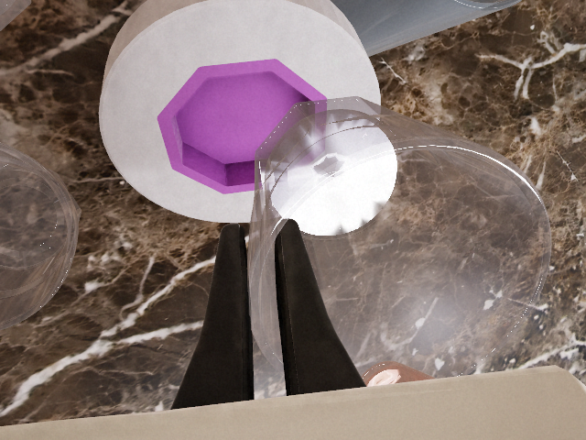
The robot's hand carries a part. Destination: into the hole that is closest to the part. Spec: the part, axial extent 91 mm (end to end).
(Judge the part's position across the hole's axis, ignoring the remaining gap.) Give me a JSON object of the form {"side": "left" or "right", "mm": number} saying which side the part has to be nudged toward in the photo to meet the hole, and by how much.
{"side": "left", "mm": 33.2}

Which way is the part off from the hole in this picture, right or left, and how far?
Right, 33.2 mm

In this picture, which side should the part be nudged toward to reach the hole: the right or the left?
It should be nudged toward the left.

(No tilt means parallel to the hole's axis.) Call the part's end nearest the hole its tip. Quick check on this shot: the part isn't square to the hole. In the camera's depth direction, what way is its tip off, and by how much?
Away from the camera, 23°
